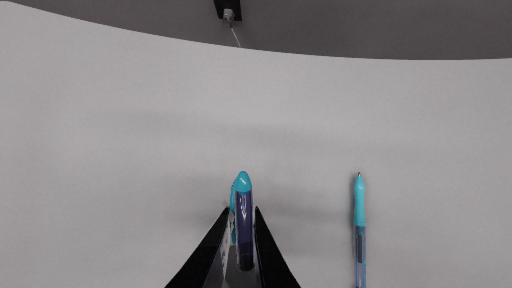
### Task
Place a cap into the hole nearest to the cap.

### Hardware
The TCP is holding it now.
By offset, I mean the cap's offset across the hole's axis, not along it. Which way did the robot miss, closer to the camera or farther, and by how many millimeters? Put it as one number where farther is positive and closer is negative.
-2.5 mm
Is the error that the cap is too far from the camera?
No
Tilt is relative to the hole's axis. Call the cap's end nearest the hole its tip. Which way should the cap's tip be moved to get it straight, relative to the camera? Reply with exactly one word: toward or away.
toward
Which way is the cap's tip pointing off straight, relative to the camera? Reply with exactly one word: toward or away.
away
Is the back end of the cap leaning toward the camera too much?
Yes
